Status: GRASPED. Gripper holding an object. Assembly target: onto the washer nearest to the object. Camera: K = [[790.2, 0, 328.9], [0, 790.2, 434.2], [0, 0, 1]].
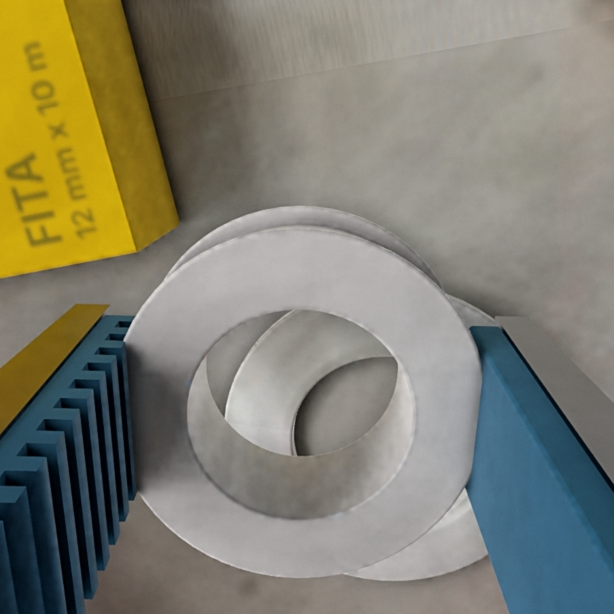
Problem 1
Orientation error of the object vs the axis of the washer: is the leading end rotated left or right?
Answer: Left
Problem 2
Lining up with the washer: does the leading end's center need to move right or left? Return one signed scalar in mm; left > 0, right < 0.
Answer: -12.7
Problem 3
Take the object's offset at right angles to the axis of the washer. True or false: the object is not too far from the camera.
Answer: True
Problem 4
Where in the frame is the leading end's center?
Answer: (302, 369)
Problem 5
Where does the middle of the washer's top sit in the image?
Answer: (387, 447)
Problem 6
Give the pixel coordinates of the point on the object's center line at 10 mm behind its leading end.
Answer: (301, 400)
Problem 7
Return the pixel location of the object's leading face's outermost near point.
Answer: (321, 206)
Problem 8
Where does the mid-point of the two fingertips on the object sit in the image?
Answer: (302, 387)
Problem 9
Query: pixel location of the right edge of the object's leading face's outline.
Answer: (458, 386)
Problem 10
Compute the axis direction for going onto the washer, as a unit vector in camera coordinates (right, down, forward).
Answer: [0.08, -0.40, 0.91]
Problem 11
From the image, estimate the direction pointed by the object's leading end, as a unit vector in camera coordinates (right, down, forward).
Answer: [-0.02, -0.40, 0.92]
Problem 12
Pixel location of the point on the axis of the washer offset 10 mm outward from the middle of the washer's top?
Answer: (386, 475)
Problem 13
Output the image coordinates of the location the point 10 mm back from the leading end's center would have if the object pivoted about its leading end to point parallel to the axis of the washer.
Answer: (291, 400)
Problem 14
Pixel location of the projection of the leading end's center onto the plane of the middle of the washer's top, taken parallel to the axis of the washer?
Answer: (323, 308)
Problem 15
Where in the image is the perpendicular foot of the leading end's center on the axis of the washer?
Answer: (383, 538)
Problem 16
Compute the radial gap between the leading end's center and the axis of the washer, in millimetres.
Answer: 24.2
